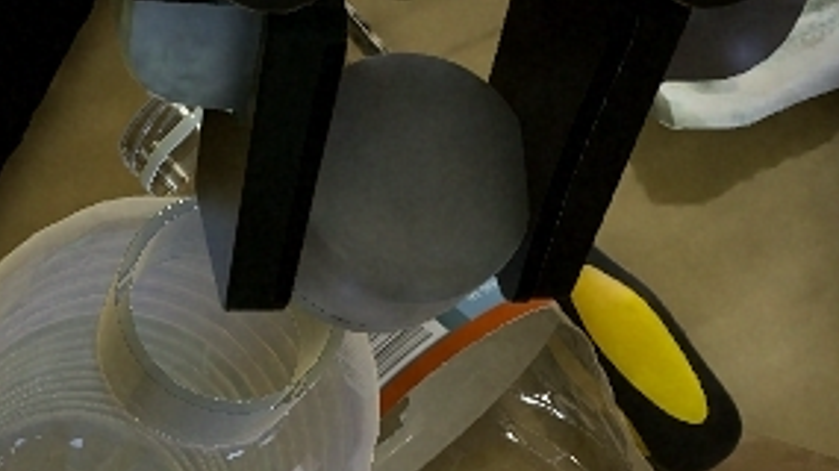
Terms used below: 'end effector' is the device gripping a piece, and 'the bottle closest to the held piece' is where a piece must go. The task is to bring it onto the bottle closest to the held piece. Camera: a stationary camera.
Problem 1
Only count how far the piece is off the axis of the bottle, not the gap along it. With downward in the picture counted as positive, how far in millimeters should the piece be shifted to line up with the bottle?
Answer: +9.0 mm
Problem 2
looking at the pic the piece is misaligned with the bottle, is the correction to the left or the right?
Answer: to the left
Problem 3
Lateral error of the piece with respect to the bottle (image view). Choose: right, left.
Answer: Right
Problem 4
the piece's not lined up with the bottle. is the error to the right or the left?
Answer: to the right
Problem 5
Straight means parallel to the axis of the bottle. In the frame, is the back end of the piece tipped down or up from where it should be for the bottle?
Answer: down
